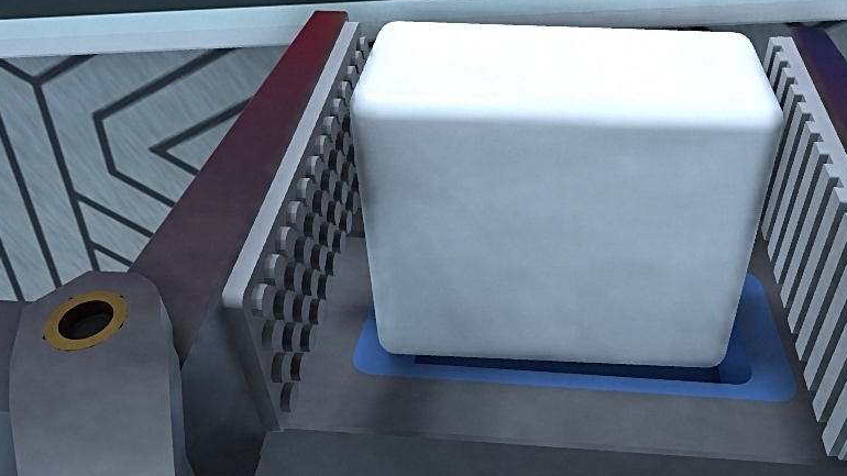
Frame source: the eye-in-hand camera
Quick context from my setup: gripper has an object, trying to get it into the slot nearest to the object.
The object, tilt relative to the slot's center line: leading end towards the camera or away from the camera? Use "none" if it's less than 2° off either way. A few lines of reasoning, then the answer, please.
If it were straight, the object would be seen about 51° from end-on
It's seen about 44° from end-on
Its rear end leans 51 - 44 = 7° towards the camera, so its leading end points away from the camera
Answer: Away
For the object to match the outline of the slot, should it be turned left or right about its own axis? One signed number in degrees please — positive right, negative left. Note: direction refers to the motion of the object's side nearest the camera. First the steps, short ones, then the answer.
Across its leading end, its midline runs from (393, 304) to (710, 318)
Matched to the slot, that would run from (393, 302) to (710, 321)
So it's rolled about 1° right
Answer: -1
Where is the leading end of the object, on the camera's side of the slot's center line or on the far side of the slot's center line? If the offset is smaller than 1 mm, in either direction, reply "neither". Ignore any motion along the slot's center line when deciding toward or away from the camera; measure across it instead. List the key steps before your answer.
Leading end at (550, 311), slot at (572, 317)
Gap along the axis ≈ 2.8 mm
Pushed straight in, it lands at (550, 323)
Its miss has a component of 8.7 px towards the camera
Scale that way ≈ 3.59 px/mm
Offset = 8.7 / 3.59 = 2.4 mm
Answer: Camera's side
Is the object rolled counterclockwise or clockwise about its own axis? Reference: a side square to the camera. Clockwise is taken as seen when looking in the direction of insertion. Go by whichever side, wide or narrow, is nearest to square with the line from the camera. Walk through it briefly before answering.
Across its leading end, its midline runs from (393, 304) to (710, 318)
Square to the camera, that would run from (394, 301) to (711, 322)
So it's rolled about 2° counterclockwise
Answer: Counterclockwise
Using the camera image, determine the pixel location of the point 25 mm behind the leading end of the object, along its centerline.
(557, 201)
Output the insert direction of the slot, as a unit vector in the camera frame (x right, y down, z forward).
[-0.03, 0.87, 0.49]
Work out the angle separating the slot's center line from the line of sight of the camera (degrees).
50
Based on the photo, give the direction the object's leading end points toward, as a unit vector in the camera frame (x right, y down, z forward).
[-0.02, 0.81, 0.58]
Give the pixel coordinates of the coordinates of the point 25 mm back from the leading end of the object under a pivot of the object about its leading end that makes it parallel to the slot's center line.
(558, 192)
